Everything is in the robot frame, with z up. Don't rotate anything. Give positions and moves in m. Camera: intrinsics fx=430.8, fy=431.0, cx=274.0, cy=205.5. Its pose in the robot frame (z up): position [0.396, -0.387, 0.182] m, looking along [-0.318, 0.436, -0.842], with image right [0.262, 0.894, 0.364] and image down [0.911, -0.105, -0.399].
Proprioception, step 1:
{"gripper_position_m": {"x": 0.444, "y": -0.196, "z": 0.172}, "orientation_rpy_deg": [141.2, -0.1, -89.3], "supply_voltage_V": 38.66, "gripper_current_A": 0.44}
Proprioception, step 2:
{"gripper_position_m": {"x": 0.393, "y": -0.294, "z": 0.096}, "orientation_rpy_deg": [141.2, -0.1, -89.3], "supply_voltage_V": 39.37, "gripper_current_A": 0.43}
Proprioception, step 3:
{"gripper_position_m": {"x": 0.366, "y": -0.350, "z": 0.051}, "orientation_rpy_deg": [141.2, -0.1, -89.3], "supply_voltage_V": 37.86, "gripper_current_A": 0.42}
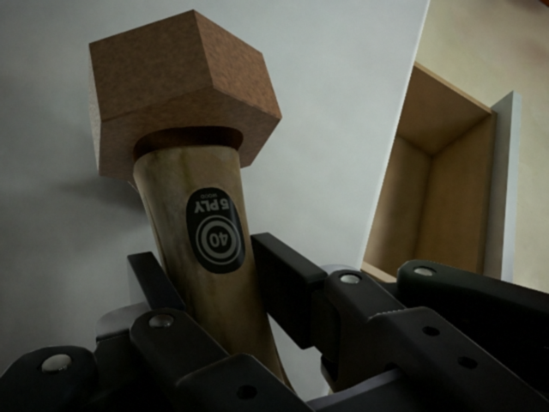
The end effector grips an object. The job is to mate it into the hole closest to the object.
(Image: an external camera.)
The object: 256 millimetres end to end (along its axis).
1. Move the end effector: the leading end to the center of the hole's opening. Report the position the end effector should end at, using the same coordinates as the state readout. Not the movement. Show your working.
Now at {"x": 0.366, "y": -0.350, "z": 0.051}
Move by {"x": -0.003, "y": 0.001, "z": 0.003}
x: 0.366 - 0.003 = 0.363
y: -0.350 + 0.001 = -0.349
z: 0.051 + 0.003 = 0.054
Answer: {"x": 0.363, "y": -0.349, "z": 0.054}
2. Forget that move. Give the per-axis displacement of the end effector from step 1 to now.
{"x": -0.078, "y": -0.154, "z": -0.121}
